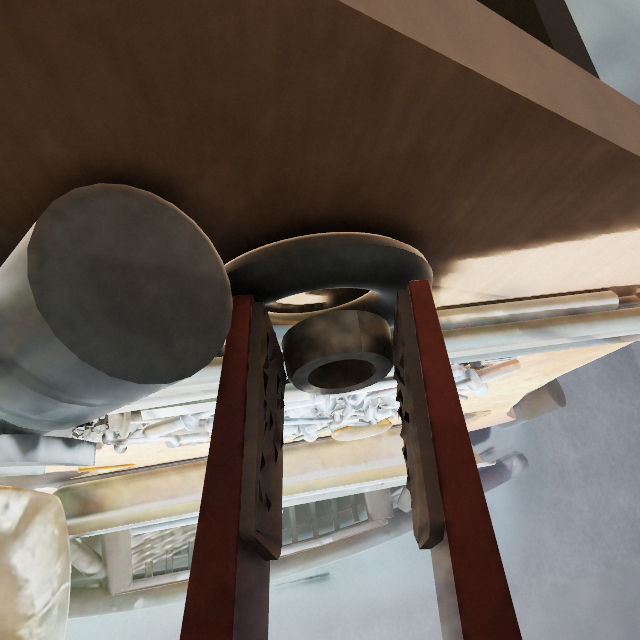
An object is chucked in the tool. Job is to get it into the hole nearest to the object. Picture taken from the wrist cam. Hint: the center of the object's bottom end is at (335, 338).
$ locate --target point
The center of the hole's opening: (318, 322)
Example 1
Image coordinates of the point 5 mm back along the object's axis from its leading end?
(339, 360)

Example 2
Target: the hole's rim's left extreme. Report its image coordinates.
(243, 335)

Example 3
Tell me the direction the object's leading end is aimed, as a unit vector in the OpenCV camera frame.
[-0.13, -0.86, 0.50]

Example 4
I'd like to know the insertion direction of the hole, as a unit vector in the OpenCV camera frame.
[-0.16, -0.93, 0.33]

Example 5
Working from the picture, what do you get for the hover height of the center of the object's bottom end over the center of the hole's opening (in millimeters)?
5 mm

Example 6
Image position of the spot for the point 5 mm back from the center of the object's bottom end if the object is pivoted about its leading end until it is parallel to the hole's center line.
(339, 361)

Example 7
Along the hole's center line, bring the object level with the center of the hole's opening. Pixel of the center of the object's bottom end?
(331, 316)

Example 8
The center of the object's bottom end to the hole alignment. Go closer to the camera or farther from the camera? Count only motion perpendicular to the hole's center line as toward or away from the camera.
Farther

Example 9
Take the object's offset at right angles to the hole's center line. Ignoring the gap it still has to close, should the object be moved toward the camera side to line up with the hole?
No

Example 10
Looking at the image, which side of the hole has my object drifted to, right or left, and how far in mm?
Right, 3 mm

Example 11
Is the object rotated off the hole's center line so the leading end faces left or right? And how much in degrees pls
Right, 1°

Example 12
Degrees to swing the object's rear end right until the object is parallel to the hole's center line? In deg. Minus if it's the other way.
1

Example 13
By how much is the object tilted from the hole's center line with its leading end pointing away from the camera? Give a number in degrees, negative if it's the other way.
11

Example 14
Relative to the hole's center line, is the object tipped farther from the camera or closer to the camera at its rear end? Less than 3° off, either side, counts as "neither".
Closer
